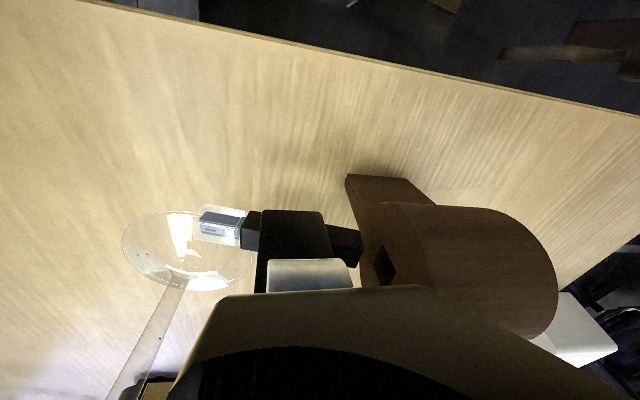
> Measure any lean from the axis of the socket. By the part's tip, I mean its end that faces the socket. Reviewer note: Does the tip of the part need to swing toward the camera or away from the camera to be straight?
The tip needs to swing 4° away from the camera.
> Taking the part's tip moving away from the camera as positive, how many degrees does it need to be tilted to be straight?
4°
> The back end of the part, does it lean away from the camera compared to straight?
Yes
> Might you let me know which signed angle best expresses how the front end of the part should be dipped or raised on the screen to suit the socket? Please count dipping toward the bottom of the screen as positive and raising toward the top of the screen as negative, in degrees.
-9°
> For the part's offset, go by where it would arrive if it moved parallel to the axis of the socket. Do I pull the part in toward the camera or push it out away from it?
Pull it in toward the camera, 9.0 mm.
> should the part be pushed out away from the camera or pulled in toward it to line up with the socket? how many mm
pulled in toward the camera, 9.0 mm
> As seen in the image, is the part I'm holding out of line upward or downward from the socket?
upward
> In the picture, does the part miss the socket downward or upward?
It misses upward in the picture.
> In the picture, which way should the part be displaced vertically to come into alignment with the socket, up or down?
Down
